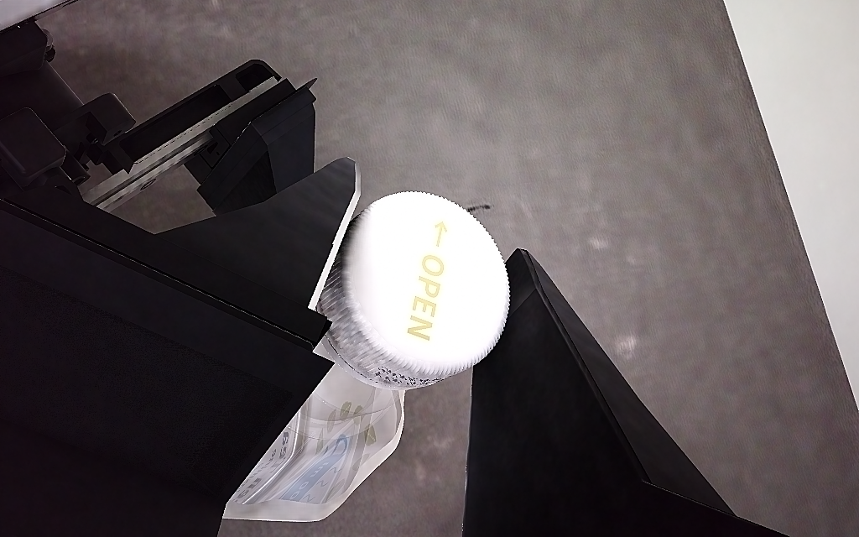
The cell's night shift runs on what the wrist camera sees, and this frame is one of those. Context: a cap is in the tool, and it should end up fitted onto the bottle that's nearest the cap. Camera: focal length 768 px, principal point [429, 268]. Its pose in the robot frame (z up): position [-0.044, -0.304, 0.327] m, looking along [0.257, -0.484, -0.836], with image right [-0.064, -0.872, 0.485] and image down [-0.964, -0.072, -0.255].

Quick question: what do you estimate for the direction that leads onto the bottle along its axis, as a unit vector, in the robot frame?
[0.00, 0.00, -1.00]
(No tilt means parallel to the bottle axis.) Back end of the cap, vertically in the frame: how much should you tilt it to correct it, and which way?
3°, down
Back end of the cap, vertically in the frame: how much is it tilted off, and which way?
3°, up
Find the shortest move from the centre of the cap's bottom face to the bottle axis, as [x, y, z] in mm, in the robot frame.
[-5.9, 3.9, 0.0]
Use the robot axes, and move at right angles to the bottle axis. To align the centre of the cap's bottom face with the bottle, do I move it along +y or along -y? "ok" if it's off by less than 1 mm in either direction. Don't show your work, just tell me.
+y
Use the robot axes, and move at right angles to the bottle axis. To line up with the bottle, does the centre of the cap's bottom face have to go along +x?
No
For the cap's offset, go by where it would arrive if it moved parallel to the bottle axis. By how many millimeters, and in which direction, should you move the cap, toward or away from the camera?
6 mm toward the camera
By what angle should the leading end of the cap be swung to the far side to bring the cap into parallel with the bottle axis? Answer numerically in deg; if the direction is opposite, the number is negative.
0
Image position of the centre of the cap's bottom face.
[391, 303]
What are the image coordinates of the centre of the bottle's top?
[359, 342]
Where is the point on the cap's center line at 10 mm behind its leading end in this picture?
[417, 287]
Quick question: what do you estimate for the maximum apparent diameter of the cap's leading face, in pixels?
174
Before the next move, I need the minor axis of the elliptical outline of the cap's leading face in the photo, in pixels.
152
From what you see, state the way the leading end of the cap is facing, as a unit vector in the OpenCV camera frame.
[-0.46, 0.30, 0.84]
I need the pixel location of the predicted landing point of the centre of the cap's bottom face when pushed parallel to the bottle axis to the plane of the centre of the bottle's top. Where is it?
[377, 310]
